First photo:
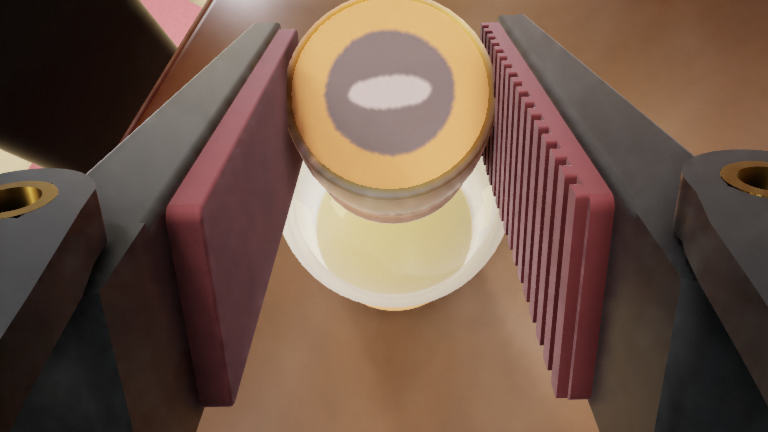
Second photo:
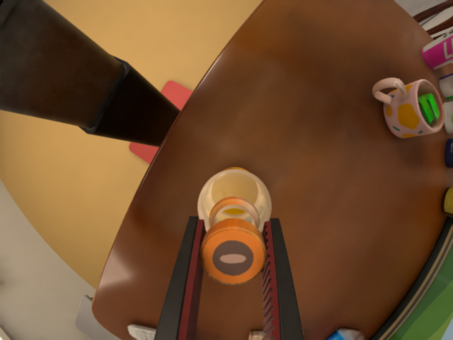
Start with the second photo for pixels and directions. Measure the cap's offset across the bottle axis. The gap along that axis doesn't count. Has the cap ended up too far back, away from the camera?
Yes
